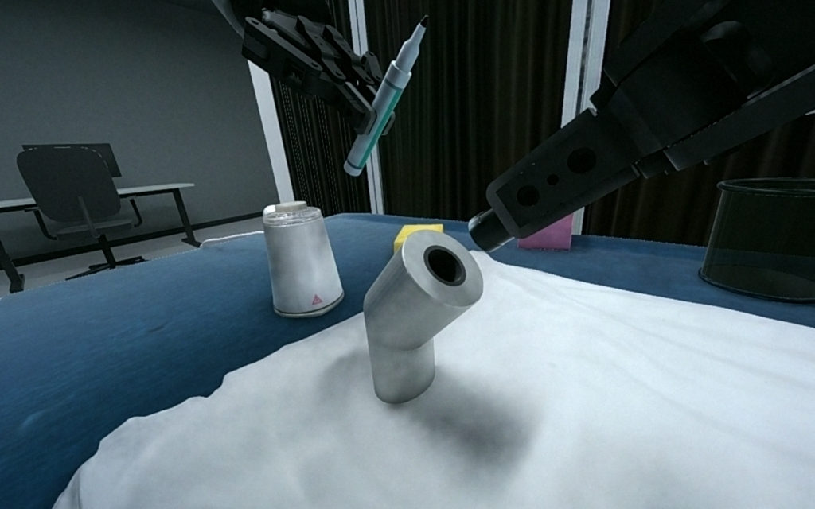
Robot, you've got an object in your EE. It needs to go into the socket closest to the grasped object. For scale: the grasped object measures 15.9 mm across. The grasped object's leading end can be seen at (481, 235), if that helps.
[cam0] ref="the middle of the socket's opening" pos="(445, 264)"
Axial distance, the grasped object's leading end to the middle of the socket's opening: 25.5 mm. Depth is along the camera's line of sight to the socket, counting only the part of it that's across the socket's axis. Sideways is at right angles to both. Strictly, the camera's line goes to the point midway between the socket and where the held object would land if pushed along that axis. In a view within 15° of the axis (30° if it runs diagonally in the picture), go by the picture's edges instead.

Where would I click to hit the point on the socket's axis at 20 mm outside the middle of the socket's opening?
(470, 238)

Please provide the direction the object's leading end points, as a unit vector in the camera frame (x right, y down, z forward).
[-0.58, 0.42, 0.70]

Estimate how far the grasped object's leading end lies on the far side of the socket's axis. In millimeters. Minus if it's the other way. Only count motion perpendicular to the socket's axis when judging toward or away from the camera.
-0.5

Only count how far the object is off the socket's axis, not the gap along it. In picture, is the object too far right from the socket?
Yes

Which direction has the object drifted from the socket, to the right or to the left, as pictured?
It has drifted to the right.

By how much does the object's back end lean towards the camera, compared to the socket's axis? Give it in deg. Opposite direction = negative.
1.5
